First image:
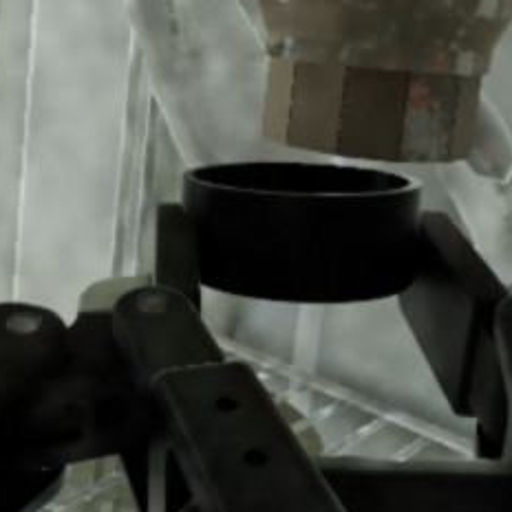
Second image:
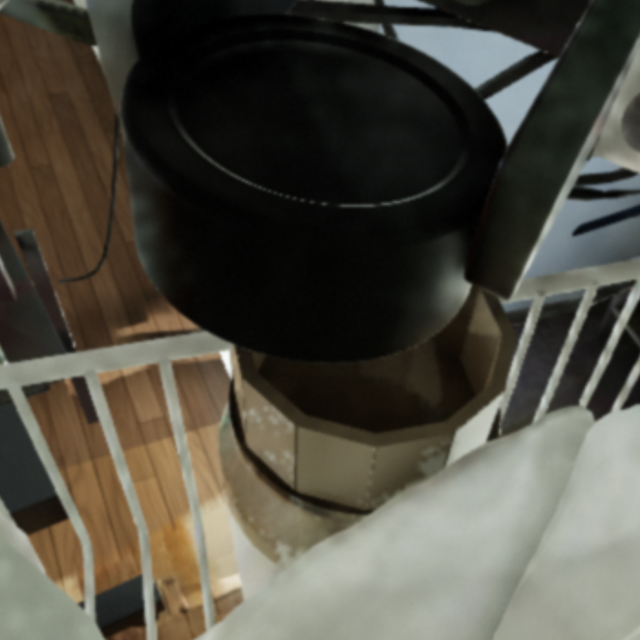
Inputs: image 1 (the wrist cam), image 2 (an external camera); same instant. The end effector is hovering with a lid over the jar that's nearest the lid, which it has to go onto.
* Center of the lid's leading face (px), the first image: [298, 176]
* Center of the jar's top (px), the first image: [362, 143]
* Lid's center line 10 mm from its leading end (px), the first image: [296, 227]
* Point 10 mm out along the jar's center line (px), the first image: [355, 193]
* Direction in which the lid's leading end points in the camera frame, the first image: [0.01, -0.99, -0.12]
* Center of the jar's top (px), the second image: [375, 326]
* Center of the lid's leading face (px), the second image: [310, 239]
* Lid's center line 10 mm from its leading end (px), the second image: [318, 175]
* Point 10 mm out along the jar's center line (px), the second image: [382, 272]
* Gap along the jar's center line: 6.7 mm
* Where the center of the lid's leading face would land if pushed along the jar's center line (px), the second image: [309, 276]
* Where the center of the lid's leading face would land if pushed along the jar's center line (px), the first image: [302, 142]
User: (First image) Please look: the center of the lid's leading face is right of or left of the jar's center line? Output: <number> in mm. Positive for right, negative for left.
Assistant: -11.0
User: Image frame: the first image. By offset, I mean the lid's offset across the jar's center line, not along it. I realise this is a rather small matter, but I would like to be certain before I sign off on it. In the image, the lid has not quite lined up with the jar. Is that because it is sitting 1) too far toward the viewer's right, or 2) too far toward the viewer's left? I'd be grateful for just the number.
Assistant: 2
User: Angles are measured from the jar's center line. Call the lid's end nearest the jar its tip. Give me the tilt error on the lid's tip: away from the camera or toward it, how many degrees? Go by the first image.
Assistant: Away from the camera, 3°
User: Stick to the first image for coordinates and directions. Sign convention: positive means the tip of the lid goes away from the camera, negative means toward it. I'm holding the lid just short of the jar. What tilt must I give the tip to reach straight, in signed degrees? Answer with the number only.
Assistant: -3
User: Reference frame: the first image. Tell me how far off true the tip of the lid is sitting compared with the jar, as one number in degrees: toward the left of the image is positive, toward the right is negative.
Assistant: 5°
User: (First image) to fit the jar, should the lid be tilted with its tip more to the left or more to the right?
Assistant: right
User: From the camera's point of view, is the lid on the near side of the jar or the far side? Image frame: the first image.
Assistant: The near side.
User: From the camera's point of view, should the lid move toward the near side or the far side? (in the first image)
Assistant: Toward the far side.
